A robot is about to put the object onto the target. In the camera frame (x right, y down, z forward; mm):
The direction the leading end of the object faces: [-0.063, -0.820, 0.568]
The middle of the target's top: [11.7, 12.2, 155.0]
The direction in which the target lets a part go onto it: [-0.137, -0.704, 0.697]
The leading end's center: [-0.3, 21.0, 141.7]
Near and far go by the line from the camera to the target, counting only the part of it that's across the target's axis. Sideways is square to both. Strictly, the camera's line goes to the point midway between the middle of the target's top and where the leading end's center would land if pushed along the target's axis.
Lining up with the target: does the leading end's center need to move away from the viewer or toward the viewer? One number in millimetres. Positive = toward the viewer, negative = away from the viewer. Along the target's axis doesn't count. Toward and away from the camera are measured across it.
-5
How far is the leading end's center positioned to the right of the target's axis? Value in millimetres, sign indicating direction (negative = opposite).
-13
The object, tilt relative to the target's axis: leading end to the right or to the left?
Right
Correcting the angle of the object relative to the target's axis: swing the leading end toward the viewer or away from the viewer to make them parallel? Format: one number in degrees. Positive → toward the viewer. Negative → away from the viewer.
-9
